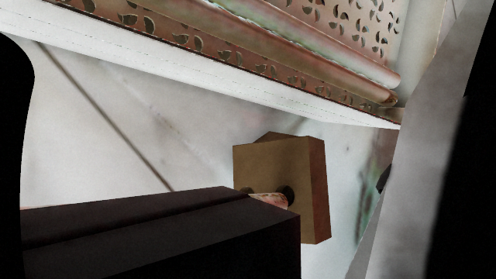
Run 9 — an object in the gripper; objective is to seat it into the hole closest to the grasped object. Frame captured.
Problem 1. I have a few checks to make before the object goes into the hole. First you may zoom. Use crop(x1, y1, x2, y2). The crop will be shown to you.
crop(230, 150, 330, 250)
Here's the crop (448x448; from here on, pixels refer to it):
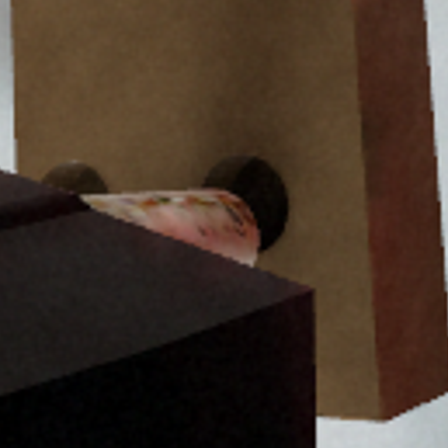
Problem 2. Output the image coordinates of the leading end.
(216, 237)
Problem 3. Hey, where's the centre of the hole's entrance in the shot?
(243, 204)
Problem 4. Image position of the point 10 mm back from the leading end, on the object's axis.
(187, 241)
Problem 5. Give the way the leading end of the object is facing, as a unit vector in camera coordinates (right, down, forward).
[0.54, 0.12, 0.83]
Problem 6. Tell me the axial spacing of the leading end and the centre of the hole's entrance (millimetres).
7.5
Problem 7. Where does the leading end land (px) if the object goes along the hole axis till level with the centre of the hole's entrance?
(238, 234)
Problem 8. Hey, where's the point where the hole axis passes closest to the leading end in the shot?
(221, 206)
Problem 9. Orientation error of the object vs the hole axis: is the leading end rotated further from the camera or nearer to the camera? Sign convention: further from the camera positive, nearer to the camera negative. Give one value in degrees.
1
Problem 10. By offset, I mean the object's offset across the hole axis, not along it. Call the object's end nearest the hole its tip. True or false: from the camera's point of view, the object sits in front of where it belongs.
False
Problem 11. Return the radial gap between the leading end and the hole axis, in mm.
4.9
